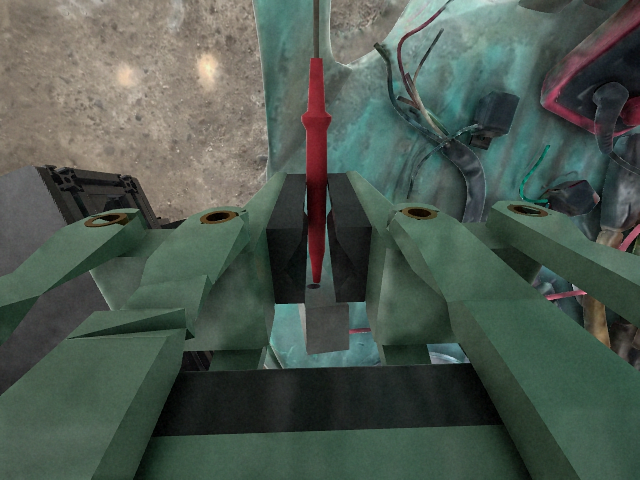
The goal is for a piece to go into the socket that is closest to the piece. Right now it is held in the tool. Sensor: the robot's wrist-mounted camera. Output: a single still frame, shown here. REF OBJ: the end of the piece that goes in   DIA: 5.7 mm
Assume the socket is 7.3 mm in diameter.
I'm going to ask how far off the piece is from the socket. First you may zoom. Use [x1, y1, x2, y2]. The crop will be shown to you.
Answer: [270, 190, 380, 300]
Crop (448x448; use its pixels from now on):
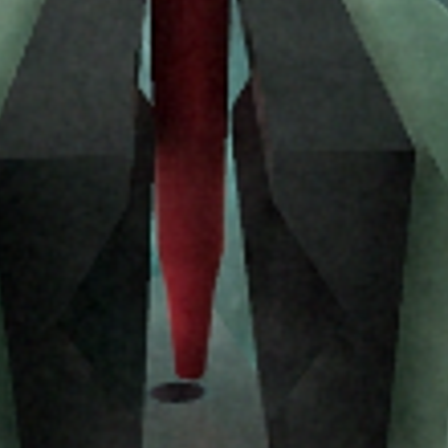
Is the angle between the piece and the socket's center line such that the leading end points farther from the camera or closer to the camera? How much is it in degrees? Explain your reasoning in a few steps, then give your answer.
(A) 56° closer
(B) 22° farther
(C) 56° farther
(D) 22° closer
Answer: If it were straight, the piece would be seen about 71° from end-on
It's seen about 49° from end-on
Its tail end leans 71 - 49 = 22° closer to the camera, so its leading end points farther from the camera
Answer: B
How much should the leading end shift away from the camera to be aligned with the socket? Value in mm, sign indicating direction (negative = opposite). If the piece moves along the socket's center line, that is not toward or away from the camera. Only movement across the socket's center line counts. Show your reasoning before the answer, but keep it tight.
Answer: Leading end at (190, 370), socket at (177, 392)
Gap along the axis ≈ 4.7 mm
Pushed straight in, it lands at (191, 407)
Its miss has a component of 15.8 px closer to the camera
Scale that way ≈ 2.91 px/mm
Offset = 15.8 / 2.91 = 5.4 mm
Answer: 5.4
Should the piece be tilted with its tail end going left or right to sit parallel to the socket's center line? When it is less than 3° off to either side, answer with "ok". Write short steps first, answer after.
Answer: Leading end at (190, 370)
30 mm back along its center line: (189, 151)
If it were straight, that would be at (182, 121)
The difference has a component of 5.4 px right
At about 9.08 px/mm, that's 5.4 / 9.08 = 0.6 mm
Its tail end leans asin(0.6 / 30) = 1° that way, so its leading end points left
Answer: ok
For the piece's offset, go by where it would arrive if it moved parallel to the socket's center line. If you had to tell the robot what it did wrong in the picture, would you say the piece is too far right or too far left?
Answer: I'd say it's too far right.
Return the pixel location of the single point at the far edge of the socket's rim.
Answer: (177, 382)
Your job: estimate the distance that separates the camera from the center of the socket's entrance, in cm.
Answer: 12.9 cm
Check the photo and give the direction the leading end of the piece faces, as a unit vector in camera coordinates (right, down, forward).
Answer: [0.00, 0.85, 0.53]
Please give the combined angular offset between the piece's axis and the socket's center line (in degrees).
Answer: 22°
